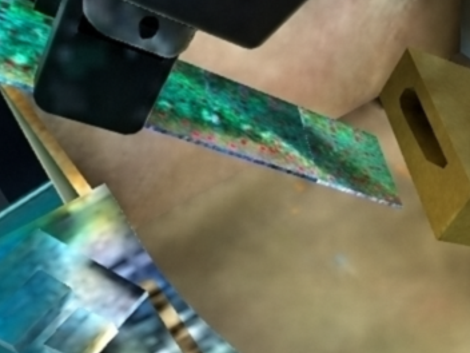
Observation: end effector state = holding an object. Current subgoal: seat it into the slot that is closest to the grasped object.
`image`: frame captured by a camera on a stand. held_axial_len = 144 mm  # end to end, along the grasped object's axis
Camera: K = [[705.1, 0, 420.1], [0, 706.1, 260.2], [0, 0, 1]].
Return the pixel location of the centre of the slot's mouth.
(421, 129)

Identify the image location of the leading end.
(384, 171)

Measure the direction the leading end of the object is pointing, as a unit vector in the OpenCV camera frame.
[0.76, 0.20, 0.62]

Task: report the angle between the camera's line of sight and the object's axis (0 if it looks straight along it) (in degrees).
57

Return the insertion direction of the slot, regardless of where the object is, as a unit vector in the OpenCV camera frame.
[0.82, 0.13, 0.56]

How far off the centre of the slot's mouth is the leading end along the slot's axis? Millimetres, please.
3.1 mm

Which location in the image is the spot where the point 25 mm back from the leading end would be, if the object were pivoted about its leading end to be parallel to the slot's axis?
(309, 152)

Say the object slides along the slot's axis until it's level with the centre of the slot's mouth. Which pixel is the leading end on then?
(393, 173)

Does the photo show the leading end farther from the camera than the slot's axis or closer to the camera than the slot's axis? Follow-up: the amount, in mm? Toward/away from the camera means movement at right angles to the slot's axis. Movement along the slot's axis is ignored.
9.5 mm farther

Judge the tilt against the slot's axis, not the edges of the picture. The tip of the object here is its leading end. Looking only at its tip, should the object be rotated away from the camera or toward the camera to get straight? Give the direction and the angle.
Toward the camera, 4°

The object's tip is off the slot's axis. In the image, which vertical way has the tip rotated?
Down

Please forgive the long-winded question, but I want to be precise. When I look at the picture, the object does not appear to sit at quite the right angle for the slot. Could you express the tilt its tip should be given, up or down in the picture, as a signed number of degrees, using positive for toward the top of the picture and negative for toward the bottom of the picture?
+5°
